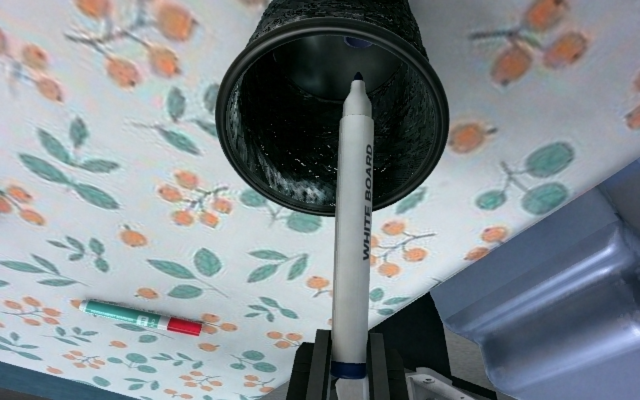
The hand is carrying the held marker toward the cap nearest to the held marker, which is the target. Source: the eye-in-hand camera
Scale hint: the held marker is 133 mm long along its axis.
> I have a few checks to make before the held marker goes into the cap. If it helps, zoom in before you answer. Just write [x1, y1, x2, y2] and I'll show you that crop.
[280, 0, 440, 160]
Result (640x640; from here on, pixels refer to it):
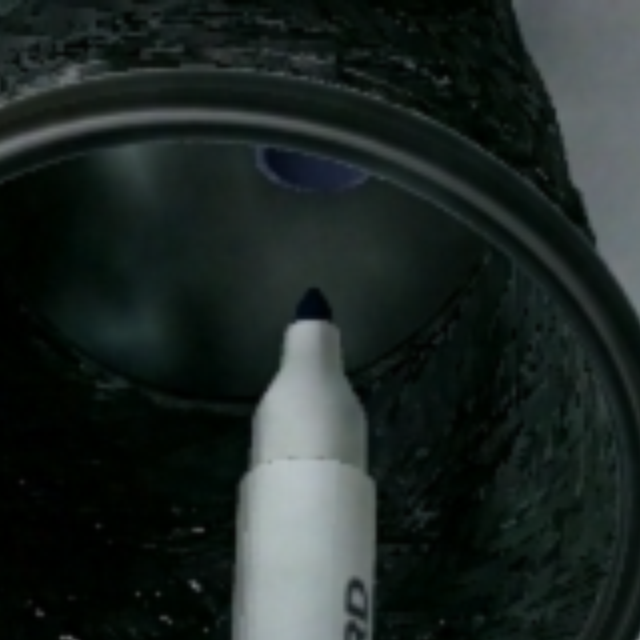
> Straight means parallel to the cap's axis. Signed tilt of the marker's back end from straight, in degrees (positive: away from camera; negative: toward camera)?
-3°
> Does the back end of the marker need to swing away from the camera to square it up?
Yes
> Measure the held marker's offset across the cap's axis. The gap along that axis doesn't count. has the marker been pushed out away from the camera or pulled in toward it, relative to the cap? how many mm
pulled in toward the camera, 2.8 mm
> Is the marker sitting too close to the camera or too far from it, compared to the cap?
Too close
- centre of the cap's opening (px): [319, 154]
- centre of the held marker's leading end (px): [313, 291]
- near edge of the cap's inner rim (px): [320, 118]
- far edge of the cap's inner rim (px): [318, 188]
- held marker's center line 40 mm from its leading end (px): [303, 602]
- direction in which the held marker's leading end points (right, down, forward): [0.06, -0.96, 0.28]
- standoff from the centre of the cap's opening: 2.04 cm
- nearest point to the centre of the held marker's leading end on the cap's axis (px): [314, 303]
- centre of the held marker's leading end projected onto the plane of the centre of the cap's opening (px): [319, 139]
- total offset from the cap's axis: 0.28 cm
